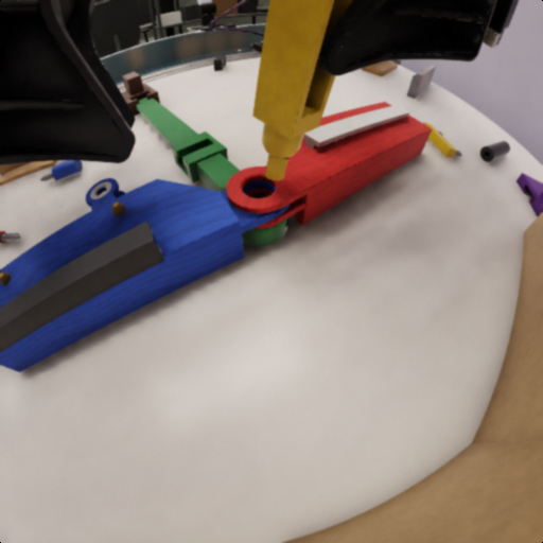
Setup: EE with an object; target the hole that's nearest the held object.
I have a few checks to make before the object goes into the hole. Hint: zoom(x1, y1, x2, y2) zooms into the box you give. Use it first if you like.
zoom(210, 40, 410, 240)
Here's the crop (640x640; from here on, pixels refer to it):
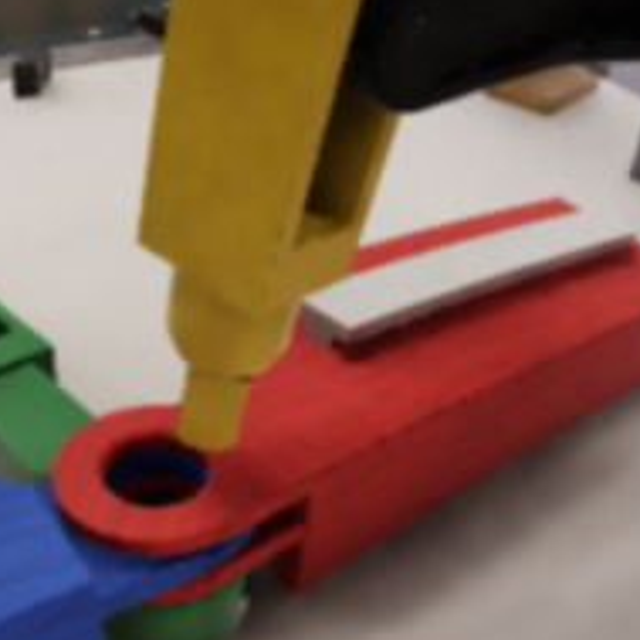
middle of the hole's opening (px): (155, 466)
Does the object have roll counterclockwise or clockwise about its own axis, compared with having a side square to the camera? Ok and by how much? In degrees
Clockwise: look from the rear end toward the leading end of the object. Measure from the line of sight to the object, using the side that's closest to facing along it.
counterclockwise, 2.5 deg
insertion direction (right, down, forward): [-0.02, 0.51, 0.86]
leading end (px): (206, 424)
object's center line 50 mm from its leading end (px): (270, 138)
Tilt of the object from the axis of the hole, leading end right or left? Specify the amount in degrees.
left, 7.4 deg
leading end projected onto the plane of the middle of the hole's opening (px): (204, 472)
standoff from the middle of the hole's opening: 0.0103 m
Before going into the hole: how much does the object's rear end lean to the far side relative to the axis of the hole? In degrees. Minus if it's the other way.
-4.2
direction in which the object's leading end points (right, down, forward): [-0.15, 0.44, 0.89]
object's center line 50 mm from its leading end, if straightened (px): (216, 124)
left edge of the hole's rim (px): (99, 467)
